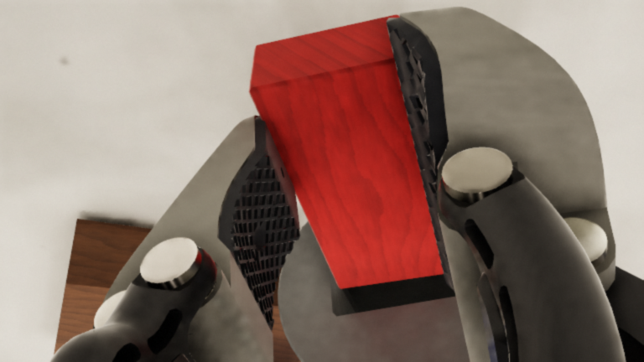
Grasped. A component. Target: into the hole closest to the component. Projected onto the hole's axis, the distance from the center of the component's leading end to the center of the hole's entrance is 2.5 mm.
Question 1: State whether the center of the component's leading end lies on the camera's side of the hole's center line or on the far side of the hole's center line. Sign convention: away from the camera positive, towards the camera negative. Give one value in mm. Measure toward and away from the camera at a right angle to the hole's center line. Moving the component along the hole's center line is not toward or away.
-0.4

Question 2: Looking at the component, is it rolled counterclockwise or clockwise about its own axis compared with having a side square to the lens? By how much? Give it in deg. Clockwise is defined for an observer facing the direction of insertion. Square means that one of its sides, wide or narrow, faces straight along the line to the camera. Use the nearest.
10.2° clockwise

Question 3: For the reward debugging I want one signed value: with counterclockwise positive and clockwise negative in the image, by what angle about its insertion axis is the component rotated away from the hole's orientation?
-1.6°

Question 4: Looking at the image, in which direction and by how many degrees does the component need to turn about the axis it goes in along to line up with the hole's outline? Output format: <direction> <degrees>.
counterclockwise 1.6

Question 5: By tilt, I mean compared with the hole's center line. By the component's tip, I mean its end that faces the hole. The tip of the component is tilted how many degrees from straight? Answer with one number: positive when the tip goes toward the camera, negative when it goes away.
+9.6°

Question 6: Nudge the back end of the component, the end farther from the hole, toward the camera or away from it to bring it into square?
Toward the camera

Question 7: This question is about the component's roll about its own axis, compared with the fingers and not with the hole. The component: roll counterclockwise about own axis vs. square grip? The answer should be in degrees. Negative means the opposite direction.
-0.7

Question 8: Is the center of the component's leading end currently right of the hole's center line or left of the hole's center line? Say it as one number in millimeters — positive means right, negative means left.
0.0

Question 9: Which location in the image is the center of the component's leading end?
(393, 274)

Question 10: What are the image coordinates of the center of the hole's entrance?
(395, 277)

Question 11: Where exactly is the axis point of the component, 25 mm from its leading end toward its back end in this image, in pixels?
(373, 208)

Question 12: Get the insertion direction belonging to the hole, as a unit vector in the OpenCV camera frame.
[0.26, 0.55, 0.80]

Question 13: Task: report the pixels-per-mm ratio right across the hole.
4.0

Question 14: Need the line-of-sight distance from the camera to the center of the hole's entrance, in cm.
17.2 cm

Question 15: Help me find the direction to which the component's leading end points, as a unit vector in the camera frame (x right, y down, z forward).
[0.25, 0.68, 0.69]

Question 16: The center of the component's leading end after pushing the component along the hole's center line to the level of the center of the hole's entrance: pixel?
(395, 278)
